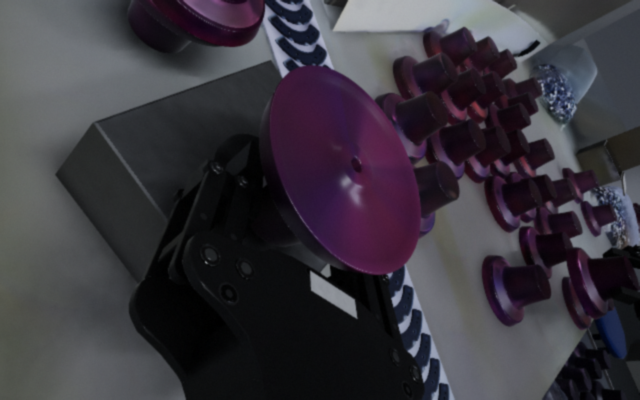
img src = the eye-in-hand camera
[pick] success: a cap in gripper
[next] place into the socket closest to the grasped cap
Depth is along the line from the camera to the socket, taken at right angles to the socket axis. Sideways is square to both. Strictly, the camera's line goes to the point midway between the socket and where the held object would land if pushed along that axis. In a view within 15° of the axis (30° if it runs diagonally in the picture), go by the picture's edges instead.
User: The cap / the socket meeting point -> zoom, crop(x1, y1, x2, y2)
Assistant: crop(150, 30, 450, 330)
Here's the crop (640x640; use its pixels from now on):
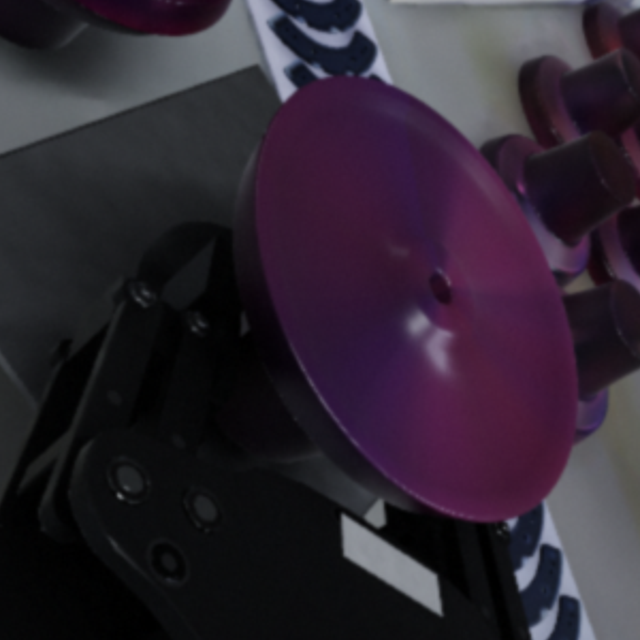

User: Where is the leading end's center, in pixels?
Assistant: (268, 375)

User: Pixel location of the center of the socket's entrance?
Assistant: (228, 317)

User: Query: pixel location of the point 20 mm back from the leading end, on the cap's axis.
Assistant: (336, 341)

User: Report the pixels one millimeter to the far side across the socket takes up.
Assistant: 3.3

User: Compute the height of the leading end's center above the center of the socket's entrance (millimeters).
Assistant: 16.0

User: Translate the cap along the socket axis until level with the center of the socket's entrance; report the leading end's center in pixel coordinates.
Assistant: (222, 399)

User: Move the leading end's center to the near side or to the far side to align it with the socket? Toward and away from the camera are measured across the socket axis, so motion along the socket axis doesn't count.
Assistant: far side

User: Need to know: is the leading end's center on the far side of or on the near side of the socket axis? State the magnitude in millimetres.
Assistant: 13.8 mm to the near side

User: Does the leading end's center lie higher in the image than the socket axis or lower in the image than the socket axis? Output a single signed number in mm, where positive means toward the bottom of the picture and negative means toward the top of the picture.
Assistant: 14.9

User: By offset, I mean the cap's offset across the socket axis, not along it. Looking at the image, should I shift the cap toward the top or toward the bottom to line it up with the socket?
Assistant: Shift it toward the top of the image.
